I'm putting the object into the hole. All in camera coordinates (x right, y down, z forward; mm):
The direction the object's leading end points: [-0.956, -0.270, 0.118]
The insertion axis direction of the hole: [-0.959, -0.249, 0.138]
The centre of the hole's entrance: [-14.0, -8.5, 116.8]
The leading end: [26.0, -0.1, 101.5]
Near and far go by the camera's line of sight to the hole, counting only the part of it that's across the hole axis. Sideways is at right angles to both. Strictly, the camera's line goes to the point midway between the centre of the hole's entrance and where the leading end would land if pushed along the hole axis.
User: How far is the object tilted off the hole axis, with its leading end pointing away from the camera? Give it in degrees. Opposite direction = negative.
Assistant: -1
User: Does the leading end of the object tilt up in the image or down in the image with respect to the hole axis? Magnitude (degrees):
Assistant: Up, 1 degree
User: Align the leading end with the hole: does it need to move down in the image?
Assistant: Yes
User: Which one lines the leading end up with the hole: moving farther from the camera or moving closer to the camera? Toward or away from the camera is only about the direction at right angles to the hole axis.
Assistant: Farther
